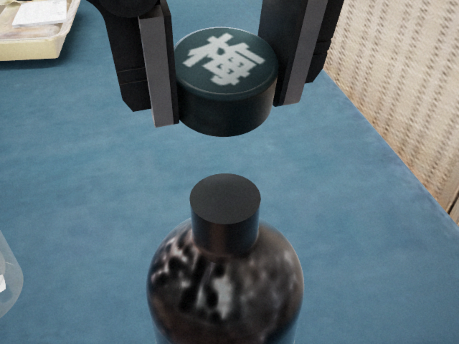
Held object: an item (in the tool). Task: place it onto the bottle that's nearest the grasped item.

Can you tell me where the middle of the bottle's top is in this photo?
(225, 197)

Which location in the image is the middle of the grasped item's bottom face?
(221, 99)

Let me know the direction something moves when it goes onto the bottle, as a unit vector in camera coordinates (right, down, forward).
[0.00, 0.74, 0.67]

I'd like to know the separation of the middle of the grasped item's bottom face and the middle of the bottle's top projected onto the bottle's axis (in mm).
35.0 mm

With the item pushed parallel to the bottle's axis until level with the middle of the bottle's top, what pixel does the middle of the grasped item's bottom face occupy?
(222, 185)

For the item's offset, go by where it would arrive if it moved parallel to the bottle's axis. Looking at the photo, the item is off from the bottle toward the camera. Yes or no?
No

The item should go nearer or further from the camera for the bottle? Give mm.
Nearer, 6.0 mm.

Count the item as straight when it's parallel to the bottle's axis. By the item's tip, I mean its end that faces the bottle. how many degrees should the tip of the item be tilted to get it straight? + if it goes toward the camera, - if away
+11.5°

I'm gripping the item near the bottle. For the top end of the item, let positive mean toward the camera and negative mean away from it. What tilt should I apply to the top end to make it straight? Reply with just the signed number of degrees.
-11.5
